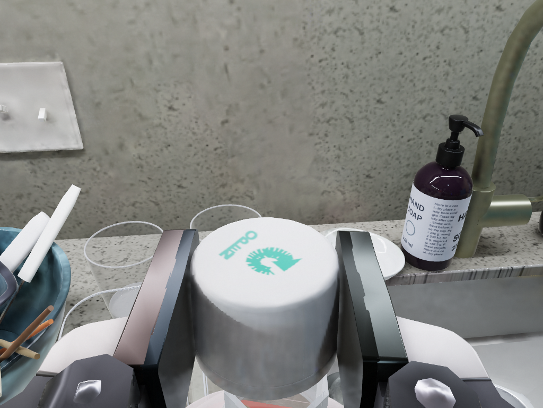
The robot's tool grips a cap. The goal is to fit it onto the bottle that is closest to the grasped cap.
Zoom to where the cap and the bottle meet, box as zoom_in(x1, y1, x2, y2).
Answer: zoom_in(90, 138, 360, 408)
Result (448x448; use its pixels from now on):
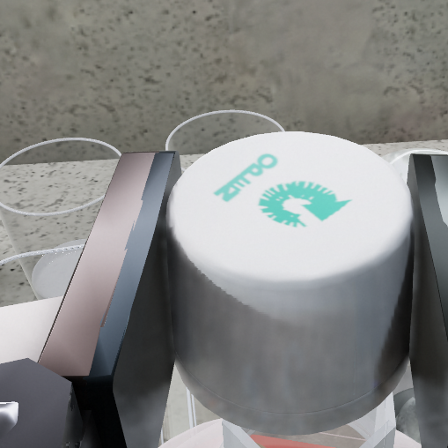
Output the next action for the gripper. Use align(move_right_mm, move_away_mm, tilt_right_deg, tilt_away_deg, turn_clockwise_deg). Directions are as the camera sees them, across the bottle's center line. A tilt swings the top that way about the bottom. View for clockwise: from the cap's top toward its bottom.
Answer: align(2.6, 2.1, 1, 0, 0)
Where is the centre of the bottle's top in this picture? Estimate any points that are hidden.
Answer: (309, 393)
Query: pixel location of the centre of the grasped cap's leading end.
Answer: (292, 329)
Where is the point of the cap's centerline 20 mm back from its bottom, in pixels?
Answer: (290, 215)
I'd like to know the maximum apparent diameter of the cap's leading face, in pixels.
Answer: 240 px
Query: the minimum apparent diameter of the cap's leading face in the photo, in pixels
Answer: 188 px
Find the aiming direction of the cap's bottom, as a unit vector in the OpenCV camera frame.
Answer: [0.00, 0.86, 0.52]
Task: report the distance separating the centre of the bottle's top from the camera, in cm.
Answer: 11.7 cm
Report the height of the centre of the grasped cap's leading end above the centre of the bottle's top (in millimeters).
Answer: 16 mm
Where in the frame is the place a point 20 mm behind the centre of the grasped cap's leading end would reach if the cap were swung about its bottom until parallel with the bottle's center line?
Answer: (292, 215)
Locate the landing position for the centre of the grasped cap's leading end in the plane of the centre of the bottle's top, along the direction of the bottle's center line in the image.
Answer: (291, 405)
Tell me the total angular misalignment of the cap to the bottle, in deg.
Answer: 0.9°
